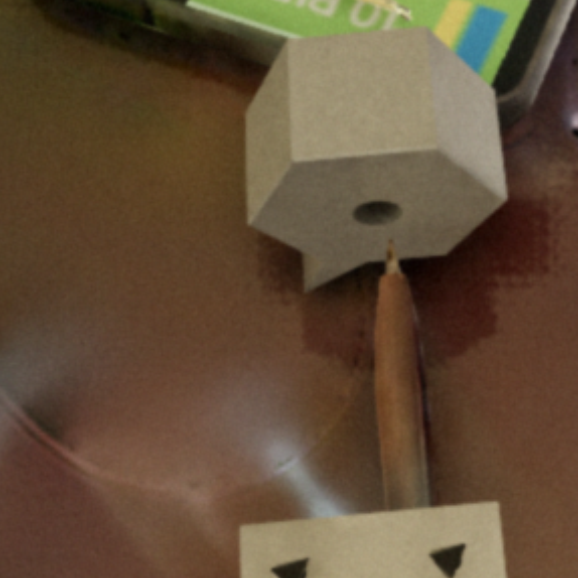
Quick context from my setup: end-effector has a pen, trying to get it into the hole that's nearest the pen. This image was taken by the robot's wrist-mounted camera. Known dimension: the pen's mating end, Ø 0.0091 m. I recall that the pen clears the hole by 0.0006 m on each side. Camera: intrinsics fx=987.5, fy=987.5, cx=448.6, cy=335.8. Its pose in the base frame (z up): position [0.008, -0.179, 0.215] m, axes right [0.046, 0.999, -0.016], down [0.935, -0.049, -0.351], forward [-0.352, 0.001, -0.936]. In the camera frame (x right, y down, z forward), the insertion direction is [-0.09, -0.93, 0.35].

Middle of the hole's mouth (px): [377, 213]
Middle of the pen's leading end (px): [390, 239]
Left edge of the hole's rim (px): [352, 215]
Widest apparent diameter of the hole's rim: 50 px
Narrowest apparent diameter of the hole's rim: 24 px
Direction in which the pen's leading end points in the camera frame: [-0.09, -0.96, 0.28]
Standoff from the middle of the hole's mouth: 3 mm

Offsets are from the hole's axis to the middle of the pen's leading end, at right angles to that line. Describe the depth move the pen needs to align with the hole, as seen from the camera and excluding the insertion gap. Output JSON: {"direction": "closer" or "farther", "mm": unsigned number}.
{"direction": "closer", "mm": 6}

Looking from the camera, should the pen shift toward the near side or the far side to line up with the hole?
Near side

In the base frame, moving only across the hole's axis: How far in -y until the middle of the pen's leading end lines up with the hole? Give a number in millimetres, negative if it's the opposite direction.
2

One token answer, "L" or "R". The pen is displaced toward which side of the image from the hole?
R

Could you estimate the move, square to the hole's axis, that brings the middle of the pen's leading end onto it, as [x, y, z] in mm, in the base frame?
[0.1, -2.0, 6.4]

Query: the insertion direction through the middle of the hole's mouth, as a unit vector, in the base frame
[-1.00, -0.04, 0.00]

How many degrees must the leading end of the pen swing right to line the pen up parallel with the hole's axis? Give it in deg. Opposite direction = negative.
0

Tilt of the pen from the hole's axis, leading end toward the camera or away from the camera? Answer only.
Toward

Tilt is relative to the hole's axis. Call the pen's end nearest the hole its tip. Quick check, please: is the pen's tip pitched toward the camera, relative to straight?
Yes

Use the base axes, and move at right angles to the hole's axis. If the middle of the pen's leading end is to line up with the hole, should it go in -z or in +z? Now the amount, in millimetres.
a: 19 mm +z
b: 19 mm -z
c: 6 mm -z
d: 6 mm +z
d
